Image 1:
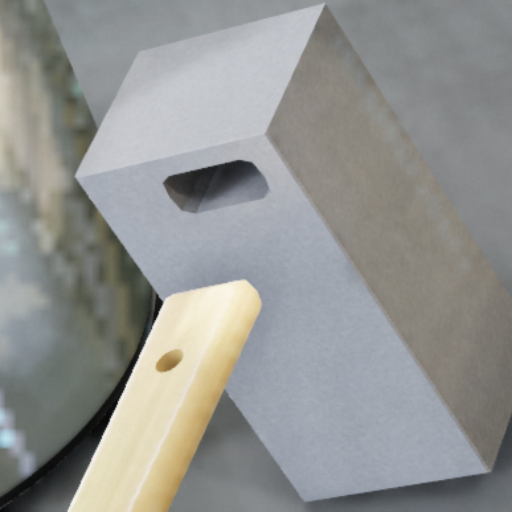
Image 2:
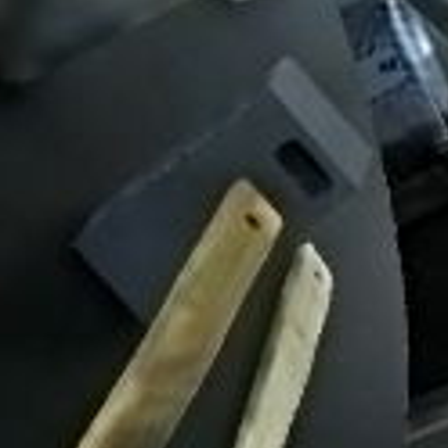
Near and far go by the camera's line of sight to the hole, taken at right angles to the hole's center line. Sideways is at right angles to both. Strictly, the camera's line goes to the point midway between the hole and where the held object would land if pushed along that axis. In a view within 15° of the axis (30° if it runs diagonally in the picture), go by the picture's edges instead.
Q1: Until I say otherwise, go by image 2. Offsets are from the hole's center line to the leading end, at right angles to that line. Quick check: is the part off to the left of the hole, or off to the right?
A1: It's off to the left.
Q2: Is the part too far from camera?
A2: Yes
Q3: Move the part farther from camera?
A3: No
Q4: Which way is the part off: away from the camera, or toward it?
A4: away
